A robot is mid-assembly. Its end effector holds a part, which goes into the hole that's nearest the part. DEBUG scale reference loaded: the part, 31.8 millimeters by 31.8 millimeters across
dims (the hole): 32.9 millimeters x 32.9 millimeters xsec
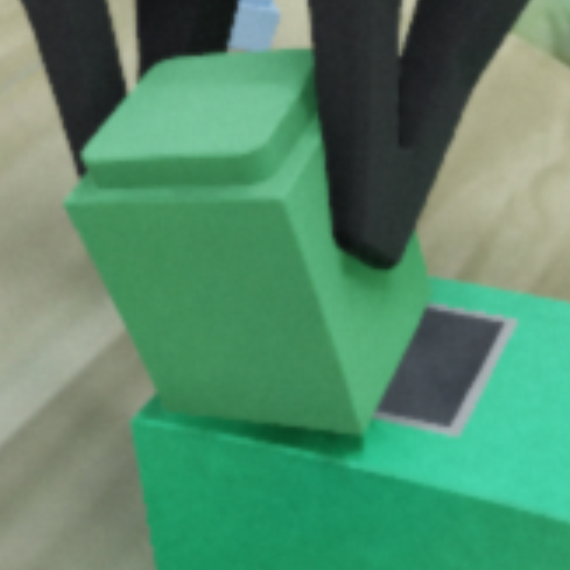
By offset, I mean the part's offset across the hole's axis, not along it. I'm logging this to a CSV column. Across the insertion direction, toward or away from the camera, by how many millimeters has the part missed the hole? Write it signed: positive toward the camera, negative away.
9

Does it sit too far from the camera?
No.

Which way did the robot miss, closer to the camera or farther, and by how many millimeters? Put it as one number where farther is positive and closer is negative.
-9 mm

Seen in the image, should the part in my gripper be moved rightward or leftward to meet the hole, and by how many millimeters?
Rightward, 11 mm

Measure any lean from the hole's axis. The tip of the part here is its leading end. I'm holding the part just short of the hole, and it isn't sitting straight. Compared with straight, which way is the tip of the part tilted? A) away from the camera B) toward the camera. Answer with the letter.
A

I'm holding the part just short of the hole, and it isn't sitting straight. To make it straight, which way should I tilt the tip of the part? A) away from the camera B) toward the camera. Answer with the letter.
B

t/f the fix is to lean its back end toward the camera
false

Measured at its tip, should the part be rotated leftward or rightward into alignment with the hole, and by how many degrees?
Leftward, 11°

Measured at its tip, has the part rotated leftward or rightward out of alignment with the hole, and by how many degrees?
Rightward, 11°
